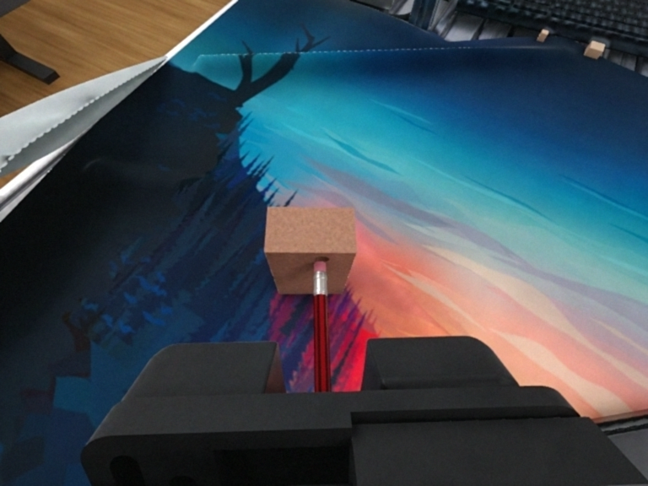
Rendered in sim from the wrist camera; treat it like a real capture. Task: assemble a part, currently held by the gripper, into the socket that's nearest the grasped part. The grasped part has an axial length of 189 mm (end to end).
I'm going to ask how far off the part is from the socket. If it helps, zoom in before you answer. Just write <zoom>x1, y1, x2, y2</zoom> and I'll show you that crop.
<zoom>260, 230, 360, 330</zoom>
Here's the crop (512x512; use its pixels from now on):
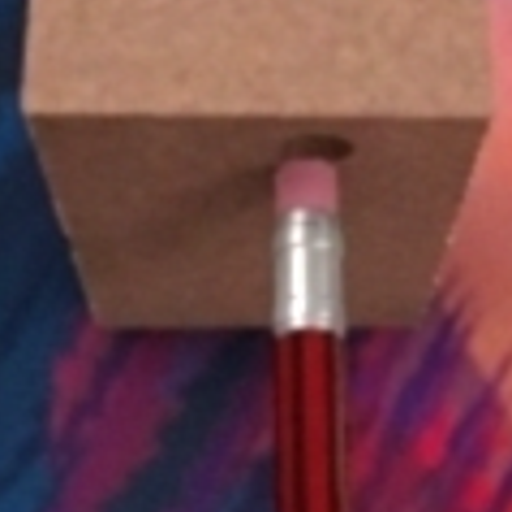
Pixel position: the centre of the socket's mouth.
x=316, y=149
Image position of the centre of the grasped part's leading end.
x=306, y=169
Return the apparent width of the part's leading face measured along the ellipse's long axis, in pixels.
59
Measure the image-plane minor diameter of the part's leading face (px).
28
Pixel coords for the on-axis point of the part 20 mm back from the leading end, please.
x=309, y=323
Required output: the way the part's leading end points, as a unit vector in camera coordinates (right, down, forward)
[-0.03, -0.85, 0.53]
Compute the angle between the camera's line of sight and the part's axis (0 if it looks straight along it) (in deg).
61.9
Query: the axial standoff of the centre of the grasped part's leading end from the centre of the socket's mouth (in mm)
1
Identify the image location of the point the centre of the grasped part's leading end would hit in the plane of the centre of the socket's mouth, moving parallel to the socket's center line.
x=306, y=164
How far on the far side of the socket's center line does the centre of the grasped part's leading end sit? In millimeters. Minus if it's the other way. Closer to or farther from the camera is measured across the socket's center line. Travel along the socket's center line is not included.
5
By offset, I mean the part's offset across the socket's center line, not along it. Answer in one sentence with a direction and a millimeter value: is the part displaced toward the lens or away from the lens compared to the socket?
It is displaced 5 mm away from the lens.
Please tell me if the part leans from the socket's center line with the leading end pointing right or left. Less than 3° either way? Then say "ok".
ok
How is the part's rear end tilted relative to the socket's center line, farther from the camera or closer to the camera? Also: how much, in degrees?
7.0° closer
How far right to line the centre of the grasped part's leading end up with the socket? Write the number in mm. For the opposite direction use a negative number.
1
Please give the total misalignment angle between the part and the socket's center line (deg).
7.1
